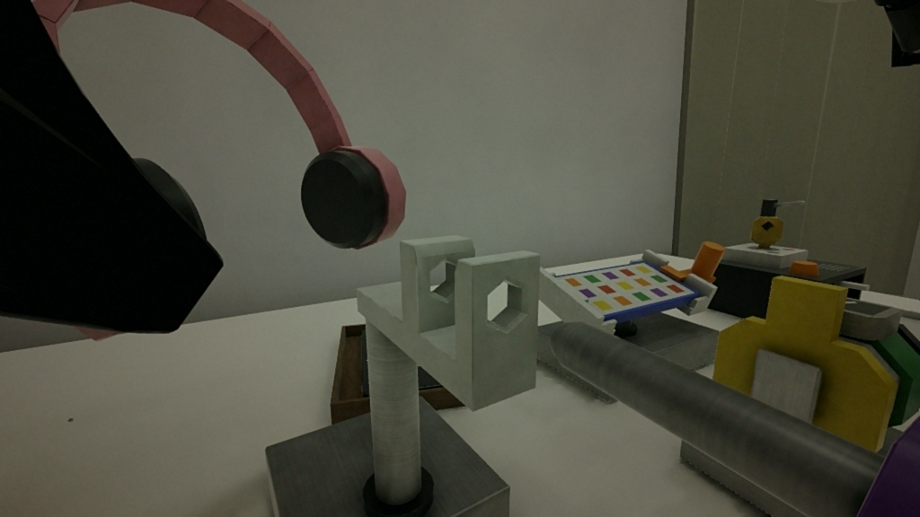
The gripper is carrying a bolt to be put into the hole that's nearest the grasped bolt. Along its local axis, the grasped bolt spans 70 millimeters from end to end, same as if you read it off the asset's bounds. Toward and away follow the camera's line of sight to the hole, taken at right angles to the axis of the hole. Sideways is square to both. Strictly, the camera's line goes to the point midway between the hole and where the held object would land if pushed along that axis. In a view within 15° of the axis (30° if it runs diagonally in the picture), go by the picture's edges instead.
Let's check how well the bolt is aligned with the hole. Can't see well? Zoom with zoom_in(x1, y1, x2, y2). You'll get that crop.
zoom_in(420, 177, 760, 517)
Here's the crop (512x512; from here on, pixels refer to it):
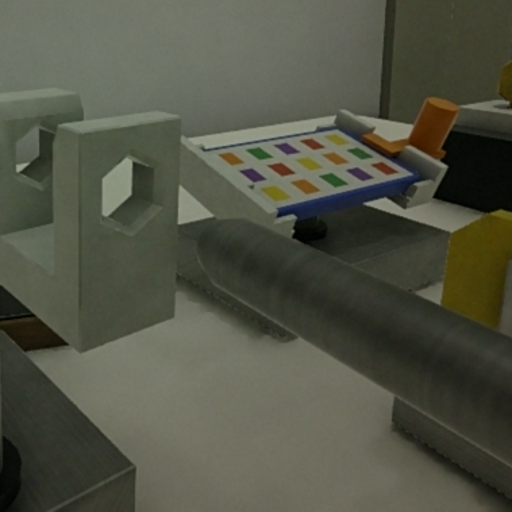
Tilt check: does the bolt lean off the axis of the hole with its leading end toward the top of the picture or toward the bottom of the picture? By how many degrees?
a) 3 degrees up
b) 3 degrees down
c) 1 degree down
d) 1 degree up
a
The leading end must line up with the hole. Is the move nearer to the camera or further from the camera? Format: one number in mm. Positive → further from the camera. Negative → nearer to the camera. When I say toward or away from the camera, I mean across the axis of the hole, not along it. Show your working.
Leading end at (214, 242), hole at (132, 193)
Gap along the axis ≈ 18.4 mm
Pushed straight in, it lands at (113, 197)
Its miss has a component of 15.9 px nearer to the camera
Scale that way ≈ 5.42 px/mm
Offset = 15.9 / 5.42 = 2.9 mm
=> 2.9
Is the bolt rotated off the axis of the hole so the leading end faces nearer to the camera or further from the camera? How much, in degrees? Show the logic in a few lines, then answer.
If it were straight, the bolt would be seen about 52° from end-on
It's seen about 50° from end-on
Its tail end leans 52 - 50 = 2° nearer to the camera, so its leading end points further from the camera
=> further, 2 degrees
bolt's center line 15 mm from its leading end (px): (334, 306)
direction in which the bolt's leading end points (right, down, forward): [-0.50, -0.21, 0.84]
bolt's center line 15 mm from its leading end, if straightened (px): (340, 299)
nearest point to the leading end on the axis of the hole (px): (235, 236)
